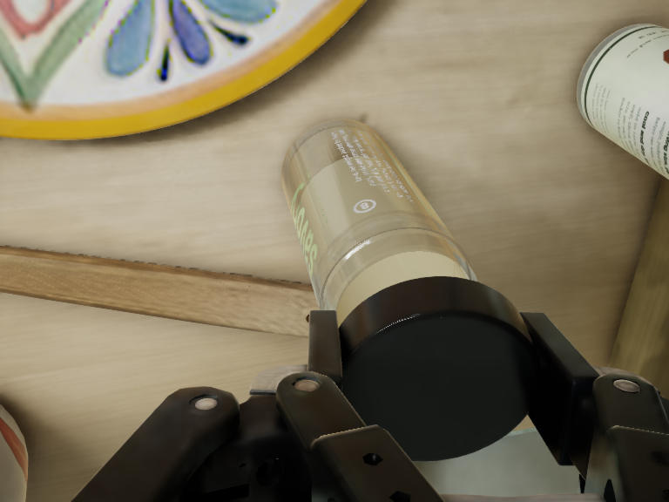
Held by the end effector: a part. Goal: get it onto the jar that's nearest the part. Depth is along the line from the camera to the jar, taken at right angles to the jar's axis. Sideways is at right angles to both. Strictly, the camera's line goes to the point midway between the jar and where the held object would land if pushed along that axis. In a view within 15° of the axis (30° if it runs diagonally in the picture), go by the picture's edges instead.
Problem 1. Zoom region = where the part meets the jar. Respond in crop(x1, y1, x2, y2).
crop(200, 130, 560, 490)
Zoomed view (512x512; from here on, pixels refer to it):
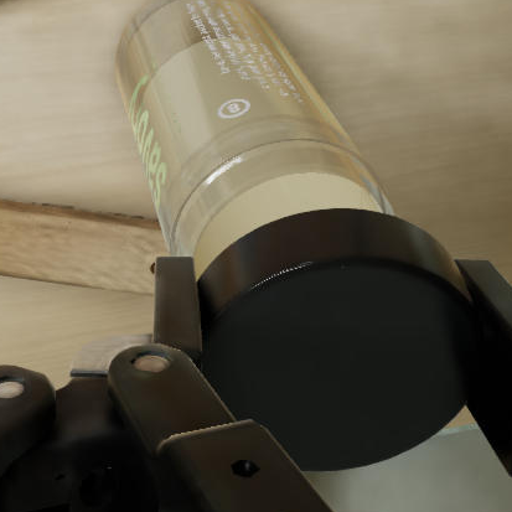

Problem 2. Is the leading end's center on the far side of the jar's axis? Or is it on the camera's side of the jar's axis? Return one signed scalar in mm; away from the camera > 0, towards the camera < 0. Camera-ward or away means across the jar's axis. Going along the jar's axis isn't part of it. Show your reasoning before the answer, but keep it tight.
Leading end at (323, 322), jar at (291, 259)
Gap along the axis ≈ 23.3 mm
Pushed straight on, it lands at (286, 245)
Its miss has a component of 14.7 px towards the camera
Scale that way ≈ 3.77 px/mm
Offset = 14.7 / 3.77 = 3.9 mm
Answer: -3.9

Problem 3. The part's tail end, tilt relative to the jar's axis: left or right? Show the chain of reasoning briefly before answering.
Leading end at (323, 322)
10 mm back along its center line: (334, 362)
If it were straight, that would be at (343, 361)
The difference has a component of 8.6 px left
At about 5.9 px/mm, that's 8.6 / 5.9 = 1.5 mm
Its tail end leans asin(1.5 / 10) = 9° that way, so its leading end points right
Answer: left

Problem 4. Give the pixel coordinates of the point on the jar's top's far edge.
(327, 331)

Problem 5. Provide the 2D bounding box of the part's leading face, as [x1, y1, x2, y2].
[183, 207, 465, 419]

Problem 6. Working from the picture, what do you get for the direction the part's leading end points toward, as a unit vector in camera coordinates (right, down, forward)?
[-0.05, -0.54, 0.84]
